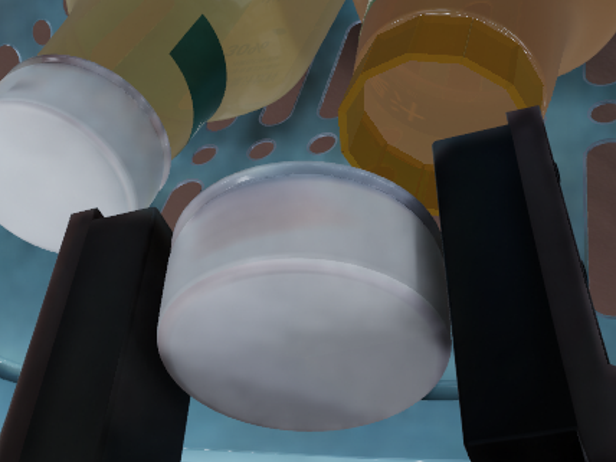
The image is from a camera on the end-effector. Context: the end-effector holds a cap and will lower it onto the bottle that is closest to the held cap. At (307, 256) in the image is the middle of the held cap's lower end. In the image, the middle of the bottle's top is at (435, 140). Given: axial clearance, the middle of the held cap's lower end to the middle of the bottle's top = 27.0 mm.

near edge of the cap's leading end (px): (335, 160)
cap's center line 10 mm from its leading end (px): (305, 314)
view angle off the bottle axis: 36.9°
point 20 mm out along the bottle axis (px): (413, 220)
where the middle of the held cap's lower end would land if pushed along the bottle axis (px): (350, 147)
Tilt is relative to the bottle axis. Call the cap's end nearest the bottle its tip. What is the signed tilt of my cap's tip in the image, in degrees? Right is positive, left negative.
-14.5°
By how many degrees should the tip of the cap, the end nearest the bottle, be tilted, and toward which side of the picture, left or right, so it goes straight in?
14.5° to the right
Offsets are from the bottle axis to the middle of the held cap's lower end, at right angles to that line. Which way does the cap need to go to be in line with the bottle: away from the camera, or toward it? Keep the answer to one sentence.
It needs to go toward the camera.
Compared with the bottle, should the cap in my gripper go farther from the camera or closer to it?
It should go closer to the camera.
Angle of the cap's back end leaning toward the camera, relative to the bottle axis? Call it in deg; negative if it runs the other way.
-2.5
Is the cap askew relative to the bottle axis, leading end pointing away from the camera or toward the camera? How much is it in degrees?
2.5° toward
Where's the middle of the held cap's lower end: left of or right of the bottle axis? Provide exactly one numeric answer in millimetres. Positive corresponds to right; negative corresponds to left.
-12.9
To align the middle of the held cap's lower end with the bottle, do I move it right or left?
right
